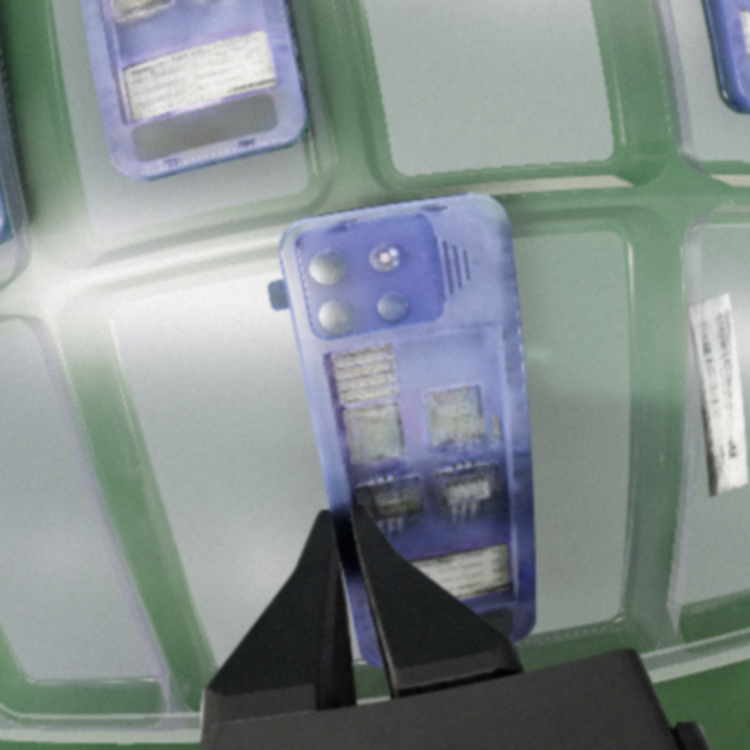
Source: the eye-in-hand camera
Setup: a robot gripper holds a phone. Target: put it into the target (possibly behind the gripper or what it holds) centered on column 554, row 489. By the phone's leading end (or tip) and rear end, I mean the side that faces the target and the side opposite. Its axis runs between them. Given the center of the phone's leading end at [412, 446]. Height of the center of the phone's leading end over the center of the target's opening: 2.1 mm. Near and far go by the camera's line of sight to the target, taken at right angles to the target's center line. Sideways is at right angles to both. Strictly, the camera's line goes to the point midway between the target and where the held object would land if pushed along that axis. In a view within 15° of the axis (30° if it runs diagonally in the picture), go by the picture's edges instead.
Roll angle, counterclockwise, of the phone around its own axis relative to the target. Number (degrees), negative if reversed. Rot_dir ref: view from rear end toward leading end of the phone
0.6

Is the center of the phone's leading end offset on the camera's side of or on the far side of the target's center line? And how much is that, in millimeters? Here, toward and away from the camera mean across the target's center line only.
camera's side, 33 mm

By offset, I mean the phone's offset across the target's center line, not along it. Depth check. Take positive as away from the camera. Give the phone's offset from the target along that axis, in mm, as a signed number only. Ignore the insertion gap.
-33
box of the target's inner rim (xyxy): [375, 203, 677, 704]
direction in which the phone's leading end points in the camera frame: [-0.03, -0.40, 0.92]
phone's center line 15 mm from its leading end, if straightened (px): [418, 468]
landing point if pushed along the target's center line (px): [412, 443]
